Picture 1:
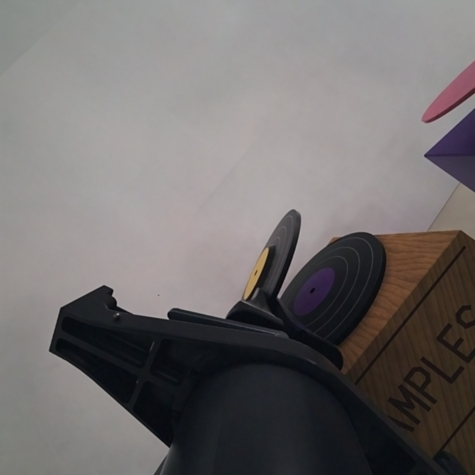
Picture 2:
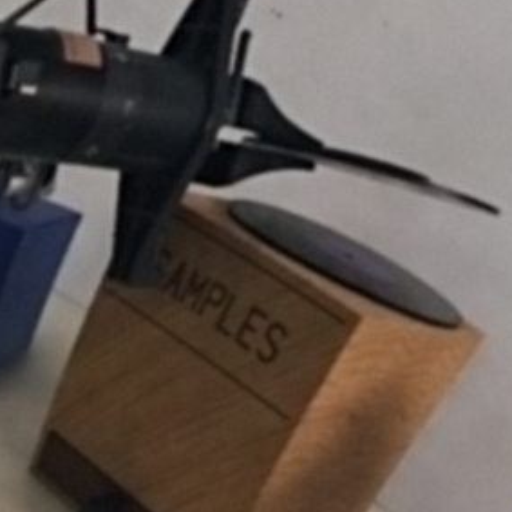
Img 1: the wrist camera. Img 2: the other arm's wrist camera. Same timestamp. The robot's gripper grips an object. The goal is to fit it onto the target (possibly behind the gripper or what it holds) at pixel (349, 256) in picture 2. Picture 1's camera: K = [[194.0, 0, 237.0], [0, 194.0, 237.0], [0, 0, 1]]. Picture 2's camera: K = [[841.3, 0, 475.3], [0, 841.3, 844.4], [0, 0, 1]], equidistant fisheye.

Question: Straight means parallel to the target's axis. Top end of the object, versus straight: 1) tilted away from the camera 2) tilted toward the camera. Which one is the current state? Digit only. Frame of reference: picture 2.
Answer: 1
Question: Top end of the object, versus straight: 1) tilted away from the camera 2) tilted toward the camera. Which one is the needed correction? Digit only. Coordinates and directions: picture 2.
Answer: 2
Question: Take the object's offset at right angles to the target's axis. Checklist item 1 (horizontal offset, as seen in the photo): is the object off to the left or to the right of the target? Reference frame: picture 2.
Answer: Left
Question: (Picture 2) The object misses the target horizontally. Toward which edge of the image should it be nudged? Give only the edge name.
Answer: right
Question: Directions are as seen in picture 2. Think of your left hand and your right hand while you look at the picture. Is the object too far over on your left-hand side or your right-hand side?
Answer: It's too far over on the left-hand side.
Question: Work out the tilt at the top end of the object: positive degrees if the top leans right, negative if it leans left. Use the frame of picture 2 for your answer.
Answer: -12°
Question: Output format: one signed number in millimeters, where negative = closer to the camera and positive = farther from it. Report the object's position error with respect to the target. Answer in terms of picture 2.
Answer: 13.9
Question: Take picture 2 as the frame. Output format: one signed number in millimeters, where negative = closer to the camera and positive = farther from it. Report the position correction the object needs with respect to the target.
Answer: -13.9
